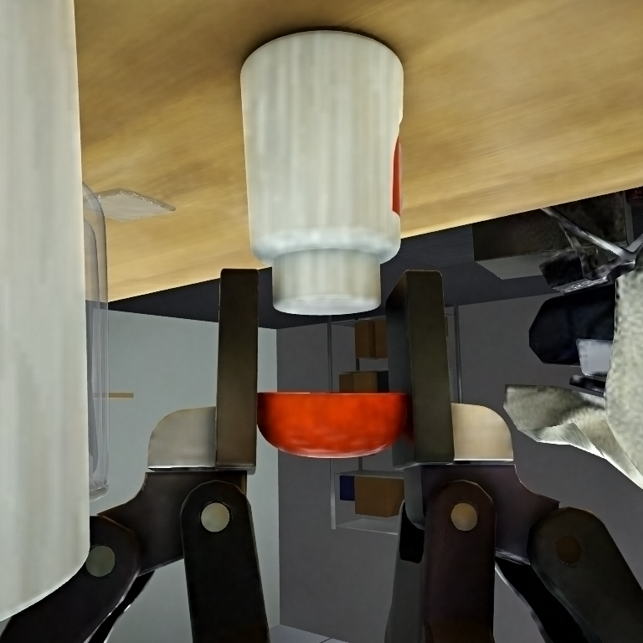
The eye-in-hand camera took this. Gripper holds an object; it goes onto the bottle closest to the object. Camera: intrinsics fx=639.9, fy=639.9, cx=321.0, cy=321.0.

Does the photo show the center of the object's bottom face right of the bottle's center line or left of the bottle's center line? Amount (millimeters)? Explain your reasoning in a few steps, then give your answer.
Leading end at (331, 392), bottle at (327, 308)
Gap along the axis ≈ 17.2 mm
Pushed straight on, it lands at (329, 305)
Its miss has a component of 2.1 px right
Scale that way ≈ 4.97 px/mm
Offset = 2.1 / 4.97 = 0.4 mm
Answer: right, 0.4 mm
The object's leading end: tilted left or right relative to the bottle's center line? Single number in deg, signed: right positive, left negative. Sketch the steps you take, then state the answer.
Leading end at (331, 392)
10 mm back along its center line: (330, 444)
If it were straight, that would be at (332, 444)
The difference has a component of 1.4 px left
At about 5.16 px/mm, that's 1.4 / 5.16 = 0.3 mm
Its tail end leans asin(0.3 / 10) = 2° that way, so its leading end points right
Answer: 2
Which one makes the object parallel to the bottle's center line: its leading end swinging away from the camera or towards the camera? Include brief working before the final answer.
If it were straight, the object would be seen about 89° from end-on
It's seen about 90° from end-on
Its tail end leans 90 - 89 = 1° away from the camera, so its leading end points towards the camera
Answer: away
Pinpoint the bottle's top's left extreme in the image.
(272, 309)
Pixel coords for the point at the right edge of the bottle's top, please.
(381, 306)
